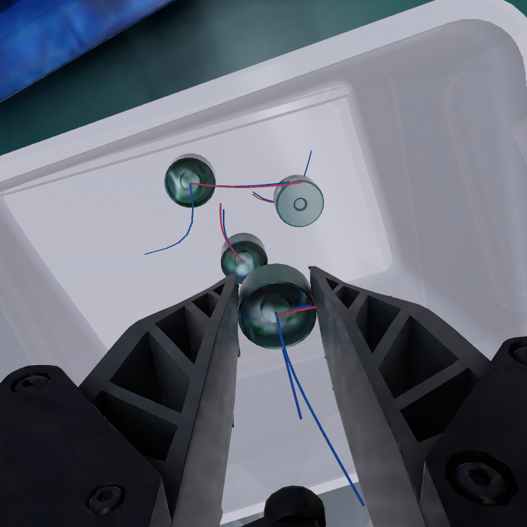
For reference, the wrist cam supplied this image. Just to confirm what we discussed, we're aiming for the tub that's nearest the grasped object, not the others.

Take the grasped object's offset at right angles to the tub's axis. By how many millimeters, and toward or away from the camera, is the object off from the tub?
9 mm toward the camera.
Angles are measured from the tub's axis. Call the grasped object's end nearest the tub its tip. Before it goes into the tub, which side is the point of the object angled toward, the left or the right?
It's angled toward the right.
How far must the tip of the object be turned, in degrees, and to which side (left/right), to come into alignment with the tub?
4 degrees, left
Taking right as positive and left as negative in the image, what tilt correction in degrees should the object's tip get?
-4°
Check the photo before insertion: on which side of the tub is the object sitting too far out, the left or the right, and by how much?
The right, 16 mm
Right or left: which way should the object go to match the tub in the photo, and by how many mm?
Left, 16 mm
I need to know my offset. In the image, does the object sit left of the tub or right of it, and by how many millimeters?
Right of it, 16 mm
